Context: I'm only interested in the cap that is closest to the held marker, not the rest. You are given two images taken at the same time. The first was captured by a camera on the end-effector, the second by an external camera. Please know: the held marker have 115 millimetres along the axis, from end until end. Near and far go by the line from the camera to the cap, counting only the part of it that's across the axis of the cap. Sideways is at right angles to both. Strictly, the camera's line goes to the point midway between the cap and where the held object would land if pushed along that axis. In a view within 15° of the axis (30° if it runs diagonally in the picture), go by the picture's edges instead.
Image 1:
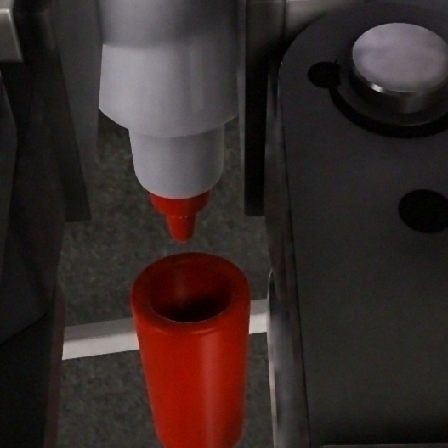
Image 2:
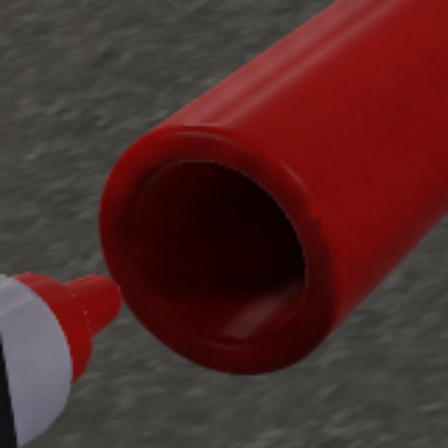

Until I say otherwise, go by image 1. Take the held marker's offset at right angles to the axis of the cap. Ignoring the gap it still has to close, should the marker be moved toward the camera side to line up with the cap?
No

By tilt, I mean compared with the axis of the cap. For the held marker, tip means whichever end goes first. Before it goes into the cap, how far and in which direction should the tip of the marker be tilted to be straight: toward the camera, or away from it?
7° toward the camera

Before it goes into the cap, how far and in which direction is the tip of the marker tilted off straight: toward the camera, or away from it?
7° away from the camera
